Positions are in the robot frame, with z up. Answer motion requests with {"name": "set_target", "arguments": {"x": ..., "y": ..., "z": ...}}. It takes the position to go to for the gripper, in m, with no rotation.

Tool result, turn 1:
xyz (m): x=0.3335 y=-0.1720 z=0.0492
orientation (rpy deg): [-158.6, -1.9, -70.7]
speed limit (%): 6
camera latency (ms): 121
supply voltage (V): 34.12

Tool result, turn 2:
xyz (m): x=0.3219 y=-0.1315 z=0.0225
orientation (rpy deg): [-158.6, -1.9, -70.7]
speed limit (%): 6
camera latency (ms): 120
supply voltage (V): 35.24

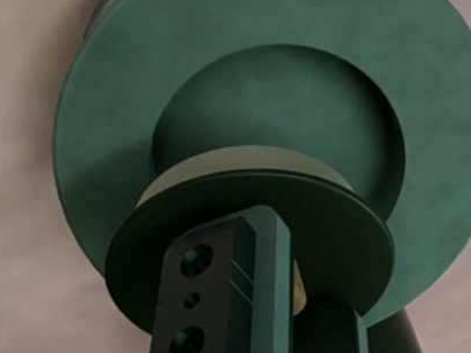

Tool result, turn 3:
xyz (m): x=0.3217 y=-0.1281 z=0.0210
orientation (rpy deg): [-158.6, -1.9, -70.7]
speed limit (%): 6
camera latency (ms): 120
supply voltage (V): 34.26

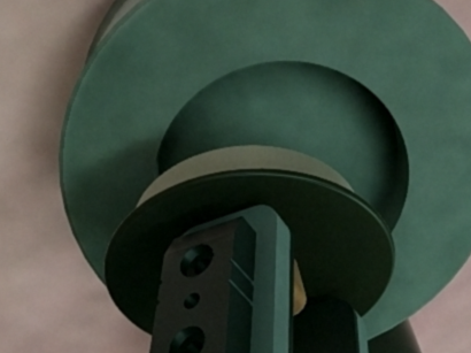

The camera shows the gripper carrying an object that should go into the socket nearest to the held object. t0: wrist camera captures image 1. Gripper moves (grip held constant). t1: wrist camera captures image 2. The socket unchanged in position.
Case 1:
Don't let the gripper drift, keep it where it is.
{"name": "set_target", "arguments": {"x": 0.3217, "y": -0.1281, "z": 0.0210}}
